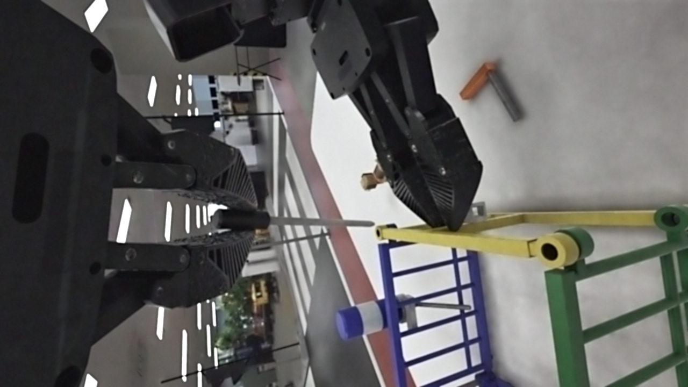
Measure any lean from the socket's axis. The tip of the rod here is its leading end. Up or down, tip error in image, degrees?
Down 6.9°
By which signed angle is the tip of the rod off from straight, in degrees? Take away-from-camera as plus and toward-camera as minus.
+24.9°
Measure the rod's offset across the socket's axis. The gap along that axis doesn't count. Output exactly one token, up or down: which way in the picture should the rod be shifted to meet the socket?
down
